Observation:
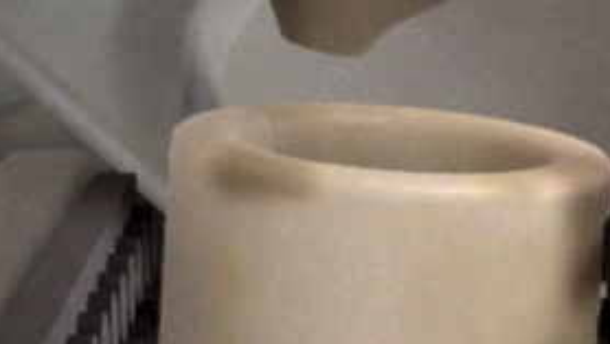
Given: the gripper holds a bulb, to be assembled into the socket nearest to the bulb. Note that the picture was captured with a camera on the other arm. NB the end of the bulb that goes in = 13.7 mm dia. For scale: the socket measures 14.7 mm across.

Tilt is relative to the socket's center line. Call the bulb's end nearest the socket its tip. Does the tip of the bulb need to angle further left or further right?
Further right

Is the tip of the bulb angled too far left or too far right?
Too far left

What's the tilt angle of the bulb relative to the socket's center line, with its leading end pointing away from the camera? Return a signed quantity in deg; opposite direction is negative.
+4

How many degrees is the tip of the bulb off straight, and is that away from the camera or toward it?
4°, away from the camera

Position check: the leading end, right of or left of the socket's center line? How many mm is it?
left, 4 mm

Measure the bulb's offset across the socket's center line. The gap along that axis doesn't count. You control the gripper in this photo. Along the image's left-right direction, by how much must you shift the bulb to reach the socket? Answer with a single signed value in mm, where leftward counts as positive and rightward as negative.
-4 mm

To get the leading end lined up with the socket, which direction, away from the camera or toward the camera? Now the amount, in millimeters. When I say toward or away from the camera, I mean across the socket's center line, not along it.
away, 4 mm

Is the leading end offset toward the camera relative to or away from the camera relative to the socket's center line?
toward

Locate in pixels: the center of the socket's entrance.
(393, 138)

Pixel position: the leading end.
(322, 47)

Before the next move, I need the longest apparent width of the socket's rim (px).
318 px

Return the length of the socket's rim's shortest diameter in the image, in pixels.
54 px

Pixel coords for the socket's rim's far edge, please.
(393, 113)

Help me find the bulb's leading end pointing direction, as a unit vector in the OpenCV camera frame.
[-0.22, 0.89, 0.41]

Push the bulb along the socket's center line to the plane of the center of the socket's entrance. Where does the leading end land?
(314, 148)

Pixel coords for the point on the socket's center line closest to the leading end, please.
(401, 41)

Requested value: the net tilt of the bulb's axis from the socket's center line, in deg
10°
